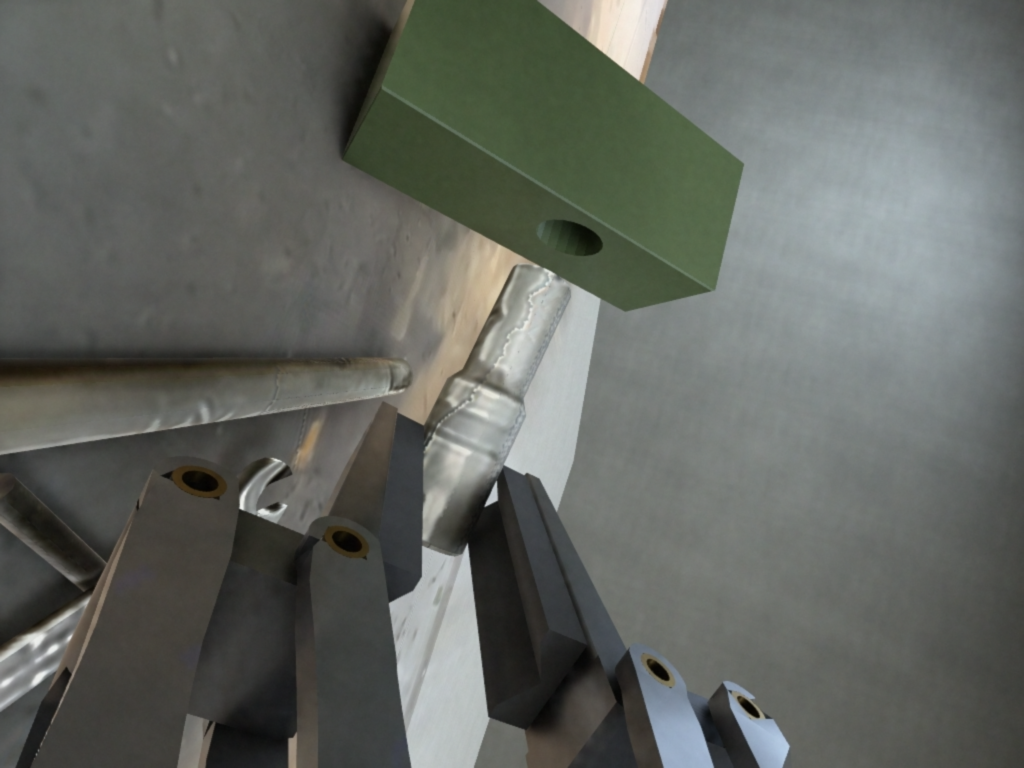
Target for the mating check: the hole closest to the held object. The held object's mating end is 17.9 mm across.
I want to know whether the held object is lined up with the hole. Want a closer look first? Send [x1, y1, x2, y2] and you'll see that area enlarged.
[290, 100, 760, 570]
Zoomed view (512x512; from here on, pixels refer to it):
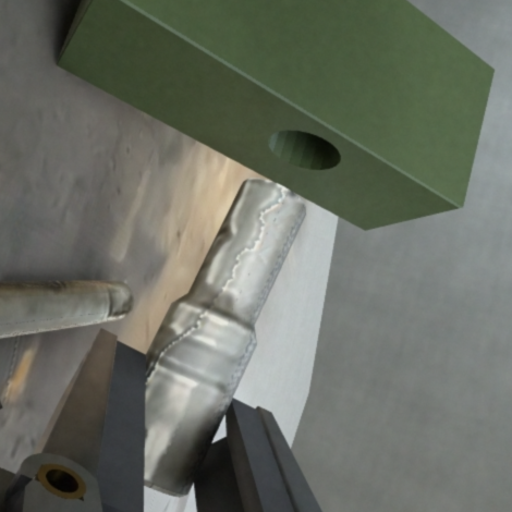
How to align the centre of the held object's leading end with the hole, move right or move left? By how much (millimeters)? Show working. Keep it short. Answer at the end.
Leading end at [275, 196], hole at [304, 151]
Gap along the axis ≈ 14.4 mm
Pushed straight in, it lands at [290, 146]
Its miss has a component of 14.8 px left
Scale that way ≈ 3.9 px/mm
Offset = 14.8 / 3.9 = 3.8 mm
=> right, 3.8 mm
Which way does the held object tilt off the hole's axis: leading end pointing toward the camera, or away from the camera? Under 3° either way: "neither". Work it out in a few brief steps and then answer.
If it were straight, the held object would be seen about 68° from end-on
It's seen about 69° from end-on
Its back end leans 69 - 68 = 1° away from the camera, so its leading end points toward the camera
=> neither
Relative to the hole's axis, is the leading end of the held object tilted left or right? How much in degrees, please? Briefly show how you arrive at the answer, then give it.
Leading end at [275, 196]
50 mm back along its center line: [188, 377]
If it were straight, that would be at [217, 388]
The difference has a component of 31.1 px left
At about 4.23 px/mm, that's 31.1 / 4.23 = 7.4 mm
Its back end leans asin(7.4 / 50) = 9° that way, so its leading end points right
=> right, 9°
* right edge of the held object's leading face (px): [307, 211]
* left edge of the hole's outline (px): [267, 140]
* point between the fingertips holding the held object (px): [169, 410]
